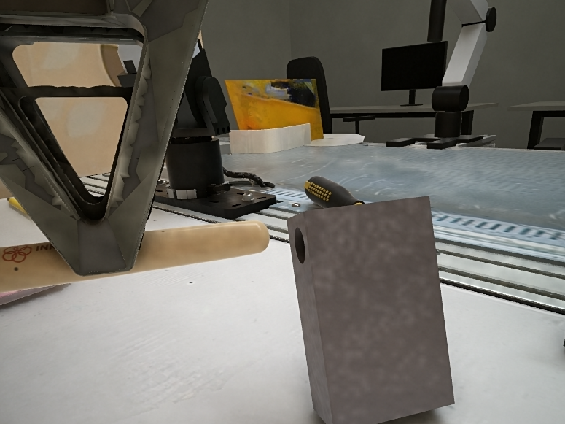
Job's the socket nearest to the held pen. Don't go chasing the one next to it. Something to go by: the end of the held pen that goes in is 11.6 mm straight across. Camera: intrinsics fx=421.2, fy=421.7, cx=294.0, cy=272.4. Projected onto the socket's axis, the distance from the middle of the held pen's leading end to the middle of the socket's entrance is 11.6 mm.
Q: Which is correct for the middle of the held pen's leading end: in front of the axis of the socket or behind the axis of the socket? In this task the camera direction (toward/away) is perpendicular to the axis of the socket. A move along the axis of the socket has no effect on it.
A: in front

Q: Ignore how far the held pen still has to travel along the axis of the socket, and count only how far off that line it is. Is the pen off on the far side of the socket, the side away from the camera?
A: No

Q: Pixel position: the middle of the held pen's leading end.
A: (268, 235)

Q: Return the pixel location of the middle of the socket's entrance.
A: (299, 245)

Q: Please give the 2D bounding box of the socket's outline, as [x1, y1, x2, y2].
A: [294, 227, 305, 263]

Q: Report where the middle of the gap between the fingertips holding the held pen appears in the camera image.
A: (108, 265)

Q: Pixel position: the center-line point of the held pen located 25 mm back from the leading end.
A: (187, 245)

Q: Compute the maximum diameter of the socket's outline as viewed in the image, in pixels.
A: 37 px

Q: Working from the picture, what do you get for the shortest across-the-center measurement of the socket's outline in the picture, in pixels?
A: 9 px

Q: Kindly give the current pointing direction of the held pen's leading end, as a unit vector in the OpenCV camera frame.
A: [0.96, -0.15, 0.24]

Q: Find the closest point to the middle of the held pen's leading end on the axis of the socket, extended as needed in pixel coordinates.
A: (266, 250)

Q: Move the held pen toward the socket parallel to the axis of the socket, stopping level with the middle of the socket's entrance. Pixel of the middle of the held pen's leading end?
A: (303, 230)
